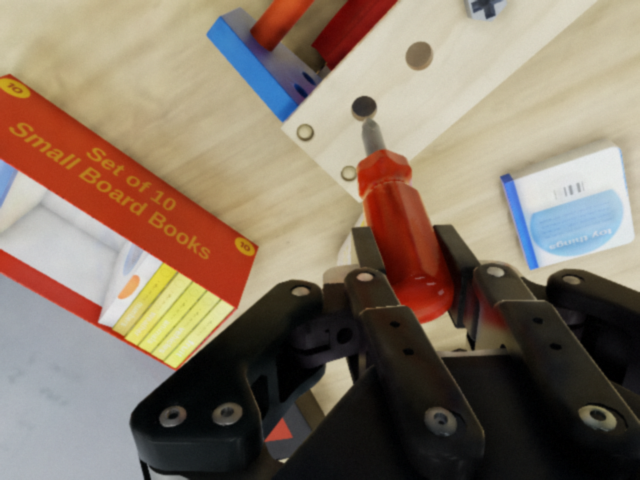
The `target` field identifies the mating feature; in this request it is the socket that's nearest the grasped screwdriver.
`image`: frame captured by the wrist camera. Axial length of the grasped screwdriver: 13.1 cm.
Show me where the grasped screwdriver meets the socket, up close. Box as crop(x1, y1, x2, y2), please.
crop(320, 50, 420, 150)
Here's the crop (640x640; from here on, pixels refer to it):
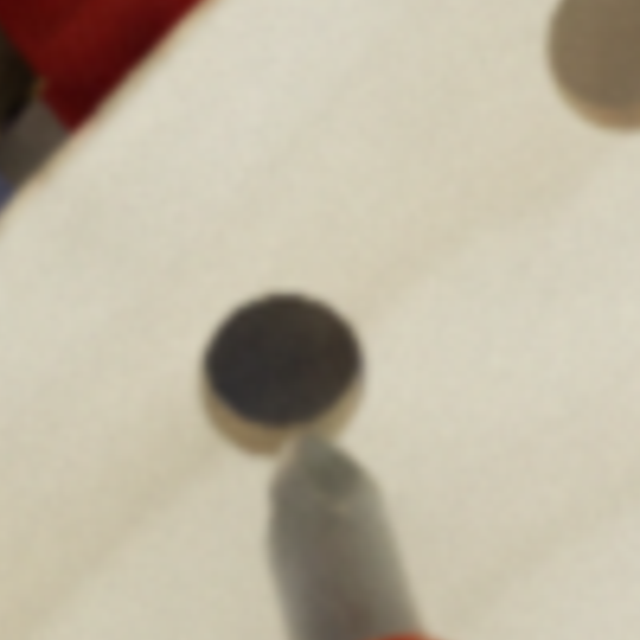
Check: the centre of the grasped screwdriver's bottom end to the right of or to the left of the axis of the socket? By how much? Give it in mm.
1.6 mm right
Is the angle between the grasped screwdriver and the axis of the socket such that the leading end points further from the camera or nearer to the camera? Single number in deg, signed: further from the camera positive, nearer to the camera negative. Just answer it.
-9
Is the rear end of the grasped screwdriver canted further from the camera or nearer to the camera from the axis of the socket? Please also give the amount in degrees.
9° further
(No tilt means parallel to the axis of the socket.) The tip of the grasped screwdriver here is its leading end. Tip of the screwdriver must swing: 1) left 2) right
2
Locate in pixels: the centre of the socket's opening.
(282, 377)
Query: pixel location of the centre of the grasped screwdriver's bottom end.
(304, 453)
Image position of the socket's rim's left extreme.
(201, 383)
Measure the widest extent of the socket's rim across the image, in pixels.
166
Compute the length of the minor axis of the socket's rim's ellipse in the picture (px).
160
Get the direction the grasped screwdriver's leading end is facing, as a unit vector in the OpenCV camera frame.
[-0.04, -0.65, 0.76]
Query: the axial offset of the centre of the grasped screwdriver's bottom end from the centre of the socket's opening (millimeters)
22.2
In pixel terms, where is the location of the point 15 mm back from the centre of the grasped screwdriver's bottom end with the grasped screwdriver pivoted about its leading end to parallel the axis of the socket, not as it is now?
(307, 511)
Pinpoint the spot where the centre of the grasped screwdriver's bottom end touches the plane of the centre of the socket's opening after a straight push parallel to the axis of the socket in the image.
(301, 376)
